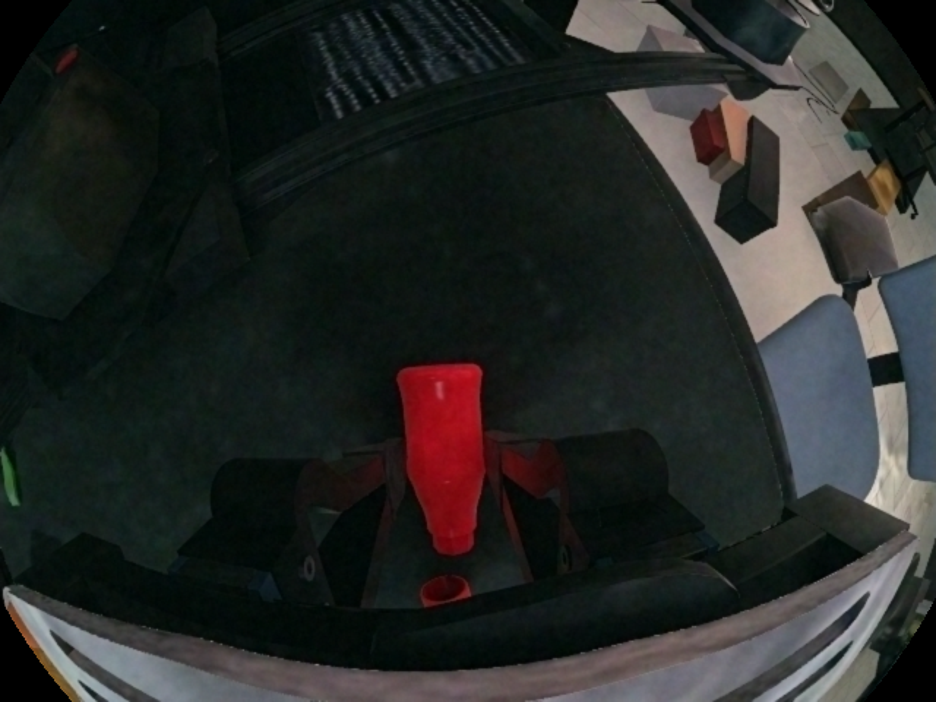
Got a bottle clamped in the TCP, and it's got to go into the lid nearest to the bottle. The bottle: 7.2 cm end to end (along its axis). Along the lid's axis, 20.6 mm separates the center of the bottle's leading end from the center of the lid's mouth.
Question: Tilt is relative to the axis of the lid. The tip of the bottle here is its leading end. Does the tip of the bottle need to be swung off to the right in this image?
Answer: Yes.
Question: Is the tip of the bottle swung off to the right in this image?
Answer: No.
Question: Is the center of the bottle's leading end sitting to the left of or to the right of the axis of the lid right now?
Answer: Right
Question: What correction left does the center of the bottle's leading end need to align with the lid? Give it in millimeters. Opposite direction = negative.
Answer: 9
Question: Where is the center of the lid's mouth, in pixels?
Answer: (443, 588)
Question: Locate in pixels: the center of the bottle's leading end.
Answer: (453, 545)
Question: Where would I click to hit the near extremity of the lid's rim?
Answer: (446, 600)
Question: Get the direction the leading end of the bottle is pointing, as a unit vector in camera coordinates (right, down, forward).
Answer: [0.07, 1.00, 0.01]
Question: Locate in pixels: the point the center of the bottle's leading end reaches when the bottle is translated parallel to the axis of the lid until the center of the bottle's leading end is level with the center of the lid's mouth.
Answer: (464, 584)
